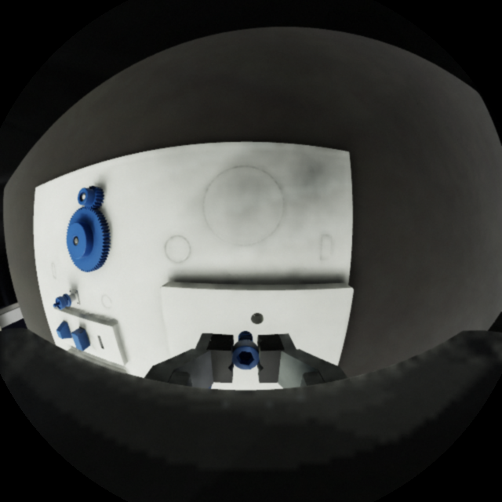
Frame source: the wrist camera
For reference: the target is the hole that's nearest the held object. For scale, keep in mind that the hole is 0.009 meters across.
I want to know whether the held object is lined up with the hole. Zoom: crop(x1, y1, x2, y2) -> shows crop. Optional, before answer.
crop(180, 290, 290, 400)
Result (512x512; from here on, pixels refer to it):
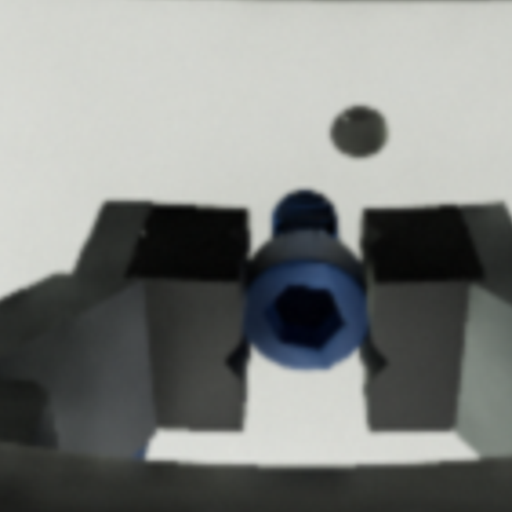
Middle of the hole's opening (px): (359,132)
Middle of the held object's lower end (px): (304,218)
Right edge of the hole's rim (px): (388,132)
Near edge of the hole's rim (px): (359,107)
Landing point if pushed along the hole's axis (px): (310,112)

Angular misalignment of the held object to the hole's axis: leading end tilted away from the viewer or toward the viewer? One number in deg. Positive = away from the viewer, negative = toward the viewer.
11.7

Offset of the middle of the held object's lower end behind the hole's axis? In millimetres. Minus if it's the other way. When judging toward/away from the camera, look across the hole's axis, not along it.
-3.6

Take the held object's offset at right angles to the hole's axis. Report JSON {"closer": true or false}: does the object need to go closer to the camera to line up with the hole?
{"closer": false}

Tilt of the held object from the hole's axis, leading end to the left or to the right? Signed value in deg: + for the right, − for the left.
-1.4

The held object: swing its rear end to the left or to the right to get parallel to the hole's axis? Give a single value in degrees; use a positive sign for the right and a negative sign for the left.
-1.4
